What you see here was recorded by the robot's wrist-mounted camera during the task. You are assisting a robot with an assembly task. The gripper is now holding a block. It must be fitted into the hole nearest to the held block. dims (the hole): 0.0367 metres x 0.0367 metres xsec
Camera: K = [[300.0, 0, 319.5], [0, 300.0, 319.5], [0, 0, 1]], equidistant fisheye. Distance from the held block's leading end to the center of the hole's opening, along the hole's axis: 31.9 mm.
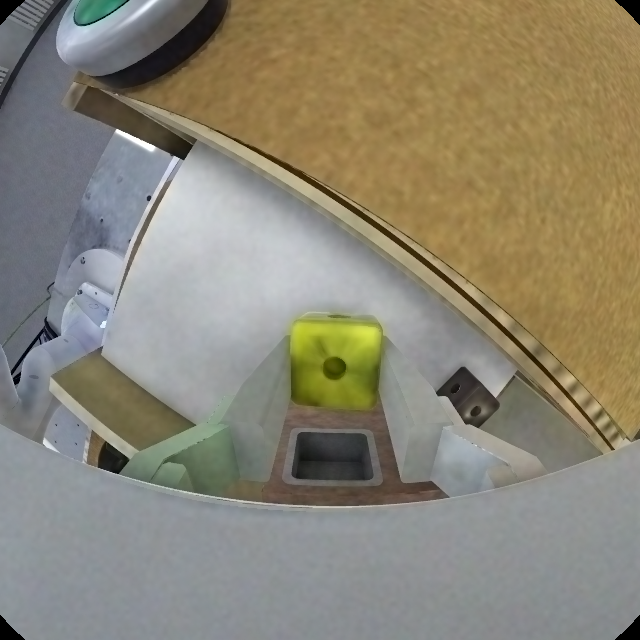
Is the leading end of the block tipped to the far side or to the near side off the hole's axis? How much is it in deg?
Near side, 6°
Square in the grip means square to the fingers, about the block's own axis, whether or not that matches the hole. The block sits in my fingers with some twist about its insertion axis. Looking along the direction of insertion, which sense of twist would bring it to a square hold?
Counterclockwise
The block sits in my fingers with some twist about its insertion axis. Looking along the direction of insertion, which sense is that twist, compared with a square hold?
Clockwise
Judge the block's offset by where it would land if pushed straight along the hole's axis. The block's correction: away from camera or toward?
Toward the camera.
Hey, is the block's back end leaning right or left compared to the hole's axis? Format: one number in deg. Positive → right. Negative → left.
0
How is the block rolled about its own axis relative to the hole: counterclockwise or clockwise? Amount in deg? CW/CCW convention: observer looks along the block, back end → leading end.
Clockwise, 5°
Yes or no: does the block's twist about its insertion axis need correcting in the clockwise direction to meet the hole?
No
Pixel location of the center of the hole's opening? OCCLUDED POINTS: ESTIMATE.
[332, 454]
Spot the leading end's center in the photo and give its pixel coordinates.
[335, 394]
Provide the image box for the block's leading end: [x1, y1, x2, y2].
[289, 379, 375, 413]
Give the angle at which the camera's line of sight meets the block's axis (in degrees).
68°
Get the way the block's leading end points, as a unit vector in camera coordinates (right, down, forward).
[-0.04, 0.99, 0.14]
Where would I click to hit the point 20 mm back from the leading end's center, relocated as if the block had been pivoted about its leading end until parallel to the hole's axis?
[337, 352]
